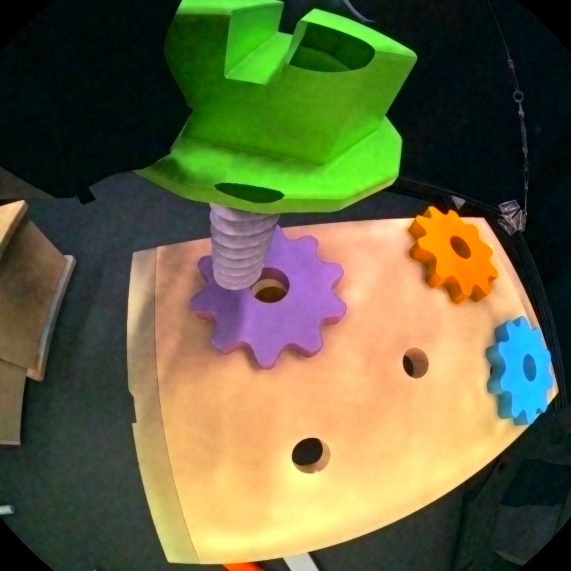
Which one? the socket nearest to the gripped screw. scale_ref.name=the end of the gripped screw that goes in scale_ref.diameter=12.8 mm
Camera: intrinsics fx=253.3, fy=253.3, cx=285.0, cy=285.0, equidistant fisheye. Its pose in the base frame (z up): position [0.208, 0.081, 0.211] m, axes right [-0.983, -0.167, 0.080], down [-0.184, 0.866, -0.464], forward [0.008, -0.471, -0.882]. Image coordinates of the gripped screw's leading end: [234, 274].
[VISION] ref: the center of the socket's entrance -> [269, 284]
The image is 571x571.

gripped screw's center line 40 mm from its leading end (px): [251, 148]
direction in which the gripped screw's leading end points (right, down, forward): [-0.22, 0.39, 0.90]
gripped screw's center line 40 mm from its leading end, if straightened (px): [213, 135]

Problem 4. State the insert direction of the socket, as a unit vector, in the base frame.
[0.00, 0.00, -1.00]

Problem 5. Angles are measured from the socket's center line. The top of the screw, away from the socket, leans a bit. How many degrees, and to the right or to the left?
7.7° to the right

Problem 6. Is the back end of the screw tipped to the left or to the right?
right

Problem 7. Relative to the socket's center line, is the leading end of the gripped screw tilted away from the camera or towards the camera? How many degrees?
away, 5.2 deg

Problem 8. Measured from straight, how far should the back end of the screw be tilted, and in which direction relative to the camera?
5.2°, away from the camera

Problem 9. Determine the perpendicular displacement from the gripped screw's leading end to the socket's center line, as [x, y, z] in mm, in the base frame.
[-8.4, -7.5, 0.0]

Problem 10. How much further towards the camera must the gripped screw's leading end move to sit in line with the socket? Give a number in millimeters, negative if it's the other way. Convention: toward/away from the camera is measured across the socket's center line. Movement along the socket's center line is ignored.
-5

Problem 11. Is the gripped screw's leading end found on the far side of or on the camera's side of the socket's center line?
camera's side

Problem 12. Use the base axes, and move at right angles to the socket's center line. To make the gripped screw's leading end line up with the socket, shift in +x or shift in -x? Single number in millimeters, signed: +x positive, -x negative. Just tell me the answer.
-8
